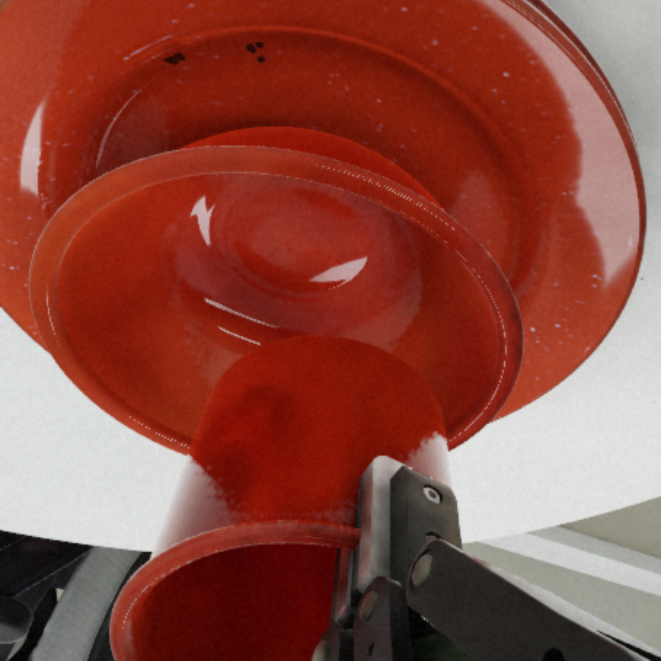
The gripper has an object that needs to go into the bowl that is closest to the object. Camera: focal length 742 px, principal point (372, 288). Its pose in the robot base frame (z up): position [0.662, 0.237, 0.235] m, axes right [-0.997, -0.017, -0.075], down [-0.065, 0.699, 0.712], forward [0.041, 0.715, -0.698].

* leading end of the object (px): (324, 428)
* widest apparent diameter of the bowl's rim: 454 px
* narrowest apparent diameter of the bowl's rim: 288 px
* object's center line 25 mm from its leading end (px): (318, 484)
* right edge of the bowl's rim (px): (490, 390)
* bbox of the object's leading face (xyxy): [207, 332, 441, 509]
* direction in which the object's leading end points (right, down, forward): [0.01, -0.53, 0.85]
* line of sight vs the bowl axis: 51.8°
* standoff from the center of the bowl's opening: 20.0 mm
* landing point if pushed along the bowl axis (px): (331, 380)
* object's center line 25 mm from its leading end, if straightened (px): (314, 496)
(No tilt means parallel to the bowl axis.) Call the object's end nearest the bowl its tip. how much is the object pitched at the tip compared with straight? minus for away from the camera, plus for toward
-14.3°
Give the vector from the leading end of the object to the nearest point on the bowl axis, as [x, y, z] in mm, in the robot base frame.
[19.3, -12.9, 0.0]
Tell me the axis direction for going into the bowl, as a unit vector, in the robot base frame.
[0.00, 0.00, -1.00]
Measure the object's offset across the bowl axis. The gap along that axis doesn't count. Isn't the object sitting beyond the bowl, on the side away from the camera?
Yes
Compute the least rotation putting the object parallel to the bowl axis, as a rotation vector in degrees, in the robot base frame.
[-14, 3, 0]
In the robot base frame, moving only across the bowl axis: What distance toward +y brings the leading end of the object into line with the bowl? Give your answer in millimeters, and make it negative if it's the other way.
-12.9
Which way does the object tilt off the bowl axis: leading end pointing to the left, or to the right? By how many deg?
left, 0.9°
